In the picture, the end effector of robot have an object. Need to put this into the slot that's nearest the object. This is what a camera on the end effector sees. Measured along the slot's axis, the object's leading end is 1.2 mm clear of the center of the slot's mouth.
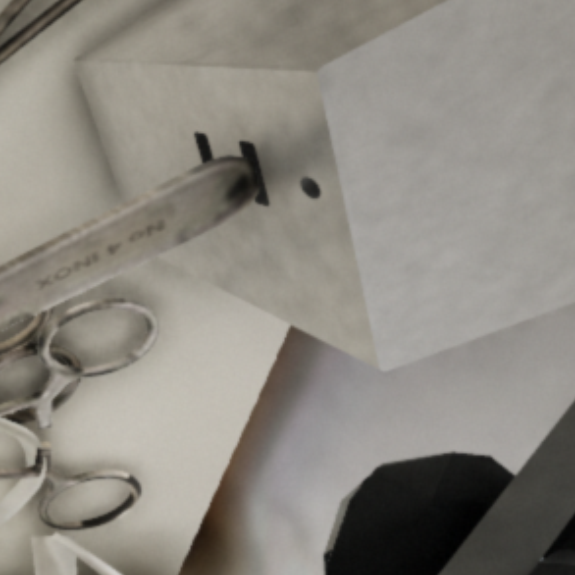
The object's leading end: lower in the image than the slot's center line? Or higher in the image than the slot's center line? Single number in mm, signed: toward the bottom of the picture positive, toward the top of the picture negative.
0

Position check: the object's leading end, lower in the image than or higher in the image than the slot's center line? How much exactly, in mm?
0 mm

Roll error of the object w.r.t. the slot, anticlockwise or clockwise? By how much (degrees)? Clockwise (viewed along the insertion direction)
1 degree clockwise

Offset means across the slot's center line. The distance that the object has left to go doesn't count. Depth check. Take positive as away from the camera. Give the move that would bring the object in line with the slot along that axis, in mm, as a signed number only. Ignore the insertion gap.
+2

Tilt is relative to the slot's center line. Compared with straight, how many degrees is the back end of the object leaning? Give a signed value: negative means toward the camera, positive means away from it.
-5°

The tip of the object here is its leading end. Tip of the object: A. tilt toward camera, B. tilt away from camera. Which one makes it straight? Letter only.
A
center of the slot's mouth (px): (254, 173)
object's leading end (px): (252, 174)
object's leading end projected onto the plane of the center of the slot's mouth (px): (260, 170)
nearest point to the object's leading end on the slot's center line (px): (246, 177)
